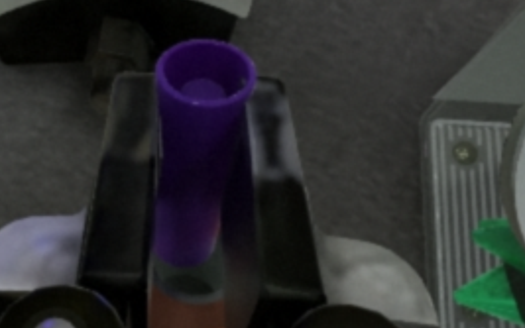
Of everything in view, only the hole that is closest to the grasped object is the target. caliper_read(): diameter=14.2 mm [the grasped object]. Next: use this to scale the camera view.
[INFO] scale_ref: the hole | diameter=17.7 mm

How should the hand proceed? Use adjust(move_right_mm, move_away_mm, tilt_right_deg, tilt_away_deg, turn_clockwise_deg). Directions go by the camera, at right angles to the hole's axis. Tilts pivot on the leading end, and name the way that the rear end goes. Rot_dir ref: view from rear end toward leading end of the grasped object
adjust(3.2, -2.1, 1, 9, 0)
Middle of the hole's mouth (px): (193, 261)
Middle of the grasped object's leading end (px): (182, 239)
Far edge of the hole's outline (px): (198, 232)
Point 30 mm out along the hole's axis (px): (215, 156)
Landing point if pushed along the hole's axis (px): (180, 251)
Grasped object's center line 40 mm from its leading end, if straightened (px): (211, 71)
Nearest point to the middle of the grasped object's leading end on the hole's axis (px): (195, 249)
